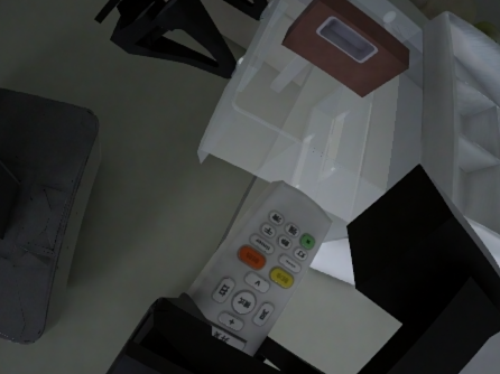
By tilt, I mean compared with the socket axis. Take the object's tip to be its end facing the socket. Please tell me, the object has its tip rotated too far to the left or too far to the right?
Too far to the right.

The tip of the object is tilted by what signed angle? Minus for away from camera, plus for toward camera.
+9°
